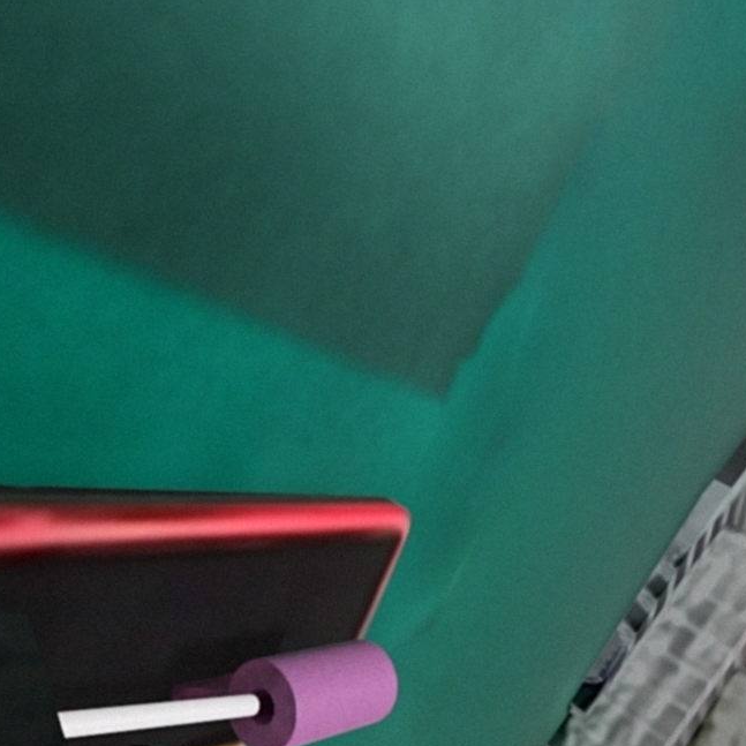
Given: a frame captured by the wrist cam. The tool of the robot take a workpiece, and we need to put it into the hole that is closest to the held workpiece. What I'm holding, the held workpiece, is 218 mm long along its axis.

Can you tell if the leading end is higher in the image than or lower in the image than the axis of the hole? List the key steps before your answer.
Leading end at [253, 704], hole at [260, 706]
Gap along the axis ≈ 2.2 mm
Pushed straight in, it lands at [259, 703]
Its miss has a component of 4.1 px up in the image
Scale that way ≈ 4.37 px/mm
Offset = 4.1 / 4.37 = 0.9 mm
=> Higher

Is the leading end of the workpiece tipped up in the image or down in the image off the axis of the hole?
Down
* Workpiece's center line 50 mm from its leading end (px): [82, 722]
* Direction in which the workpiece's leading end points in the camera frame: [0.63, 0.12, 0.77]
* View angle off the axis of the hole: 43°
